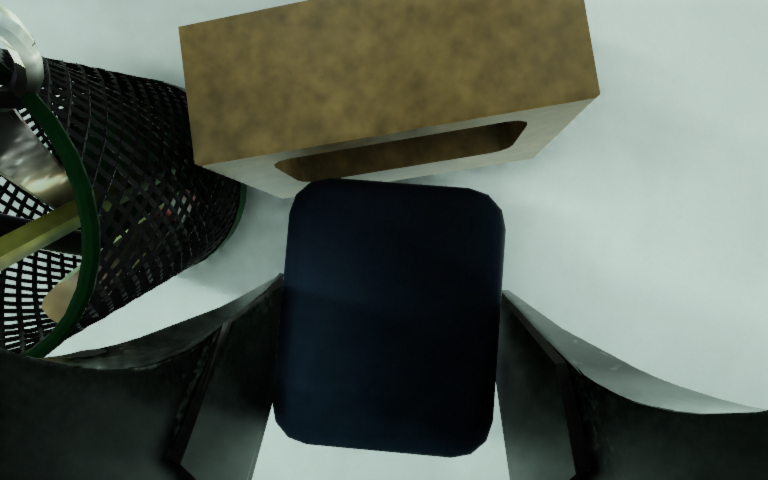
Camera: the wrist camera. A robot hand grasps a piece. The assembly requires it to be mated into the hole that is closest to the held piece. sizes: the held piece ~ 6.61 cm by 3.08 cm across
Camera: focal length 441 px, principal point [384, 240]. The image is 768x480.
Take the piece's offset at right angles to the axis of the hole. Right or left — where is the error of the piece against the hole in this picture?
Left

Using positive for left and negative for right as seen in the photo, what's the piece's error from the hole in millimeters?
+1.6 mm

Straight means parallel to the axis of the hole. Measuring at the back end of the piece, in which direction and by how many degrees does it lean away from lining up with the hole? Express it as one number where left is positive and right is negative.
+13°

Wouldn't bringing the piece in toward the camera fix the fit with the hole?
Yes
